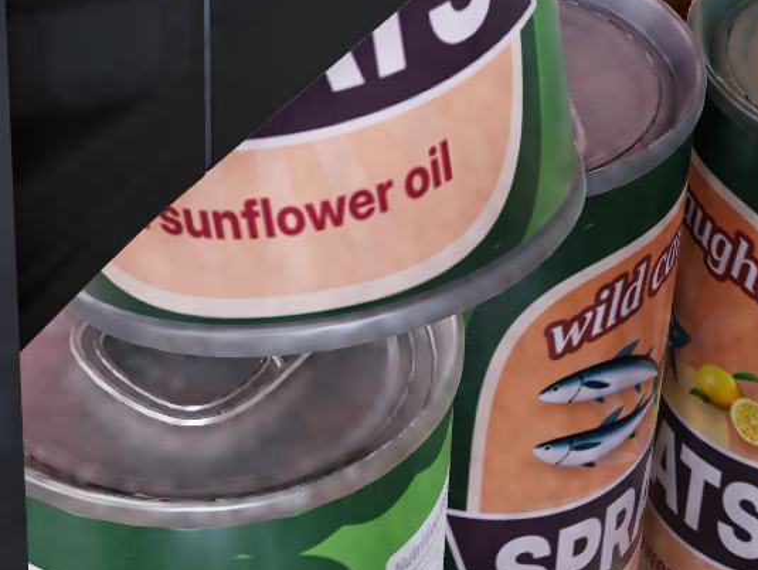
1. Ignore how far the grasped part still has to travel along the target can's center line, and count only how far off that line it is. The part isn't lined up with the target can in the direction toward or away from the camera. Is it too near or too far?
Too far
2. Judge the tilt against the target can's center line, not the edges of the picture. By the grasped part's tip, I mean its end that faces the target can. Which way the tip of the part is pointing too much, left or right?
It points too much to the right.
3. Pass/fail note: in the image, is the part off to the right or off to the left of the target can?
Off to the right
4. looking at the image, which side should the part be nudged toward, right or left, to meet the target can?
left
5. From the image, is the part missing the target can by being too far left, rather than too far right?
No
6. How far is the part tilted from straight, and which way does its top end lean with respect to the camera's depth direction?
9.4 degrees, top end away from the camera
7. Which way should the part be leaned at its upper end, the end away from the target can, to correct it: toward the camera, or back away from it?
Toward the camera
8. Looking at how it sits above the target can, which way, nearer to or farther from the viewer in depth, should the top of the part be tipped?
Toward the viewer
